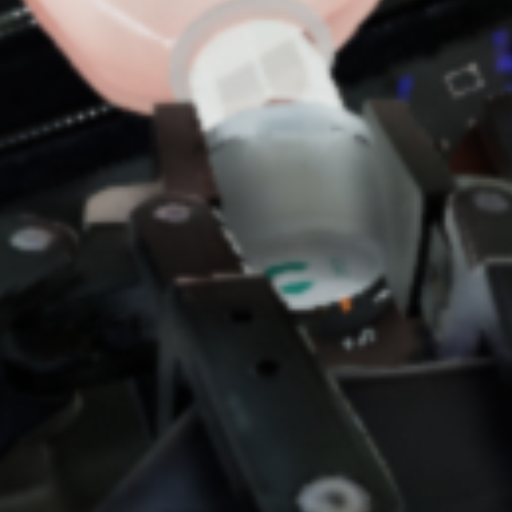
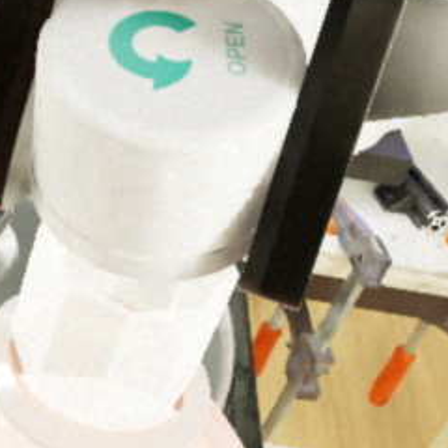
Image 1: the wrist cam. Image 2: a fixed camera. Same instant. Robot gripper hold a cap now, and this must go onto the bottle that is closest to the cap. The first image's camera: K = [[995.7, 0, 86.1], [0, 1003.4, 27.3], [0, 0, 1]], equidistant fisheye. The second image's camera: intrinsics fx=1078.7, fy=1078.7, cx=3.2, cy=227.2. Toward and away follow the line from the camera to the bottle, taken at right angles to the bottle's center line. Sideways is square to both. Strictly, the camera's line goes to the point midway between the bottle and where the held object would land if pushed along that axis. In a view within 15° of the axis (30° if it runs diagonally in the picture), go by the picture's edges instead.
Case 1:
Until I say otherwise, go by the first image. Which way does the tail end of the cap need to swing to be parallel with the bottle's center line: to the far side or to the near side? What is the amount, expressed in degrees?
near side, 11°
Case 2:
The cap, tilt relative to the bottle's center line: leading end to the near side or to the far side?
near side
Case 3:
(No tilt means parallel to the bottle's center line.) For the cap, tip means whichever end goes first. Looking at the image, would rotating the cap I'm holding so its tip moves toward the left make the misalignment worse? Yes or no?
No
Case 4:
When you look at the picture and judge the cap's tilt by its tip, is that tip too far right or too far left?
The tip is too far right.
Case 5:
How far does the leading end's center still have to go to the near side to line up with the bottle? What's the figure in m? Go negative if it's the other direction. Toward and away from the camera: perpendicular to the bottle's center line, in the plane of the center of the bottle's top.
-0.0056
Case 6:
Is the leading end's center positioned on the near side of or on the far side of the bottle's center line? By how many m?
near side, 0.0056 m
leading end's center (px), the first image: (282, 151)
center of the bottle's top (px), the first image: (280, 146)
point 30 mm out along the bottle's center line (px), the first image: (325, 277)
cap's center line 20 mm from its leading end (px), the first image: (295, 259)
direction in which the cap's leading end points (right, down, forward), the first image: [0.00, -0.78, 0.62]
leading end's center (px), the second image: (152, 182)
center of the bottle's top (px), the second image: (138, 248)
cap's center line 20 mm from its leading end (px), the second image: (169, 66)
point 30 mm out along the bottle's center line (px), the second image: (212, 48)
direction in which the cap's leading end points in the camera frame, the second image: [0.01, 0.62, 0.78]
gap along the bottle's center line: 0.0065 m
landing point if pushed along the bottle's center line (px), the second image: (138, 220)
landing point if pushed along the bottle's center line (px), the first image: (273, 125)
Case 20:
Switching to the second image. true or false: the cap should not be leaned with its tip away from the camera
true
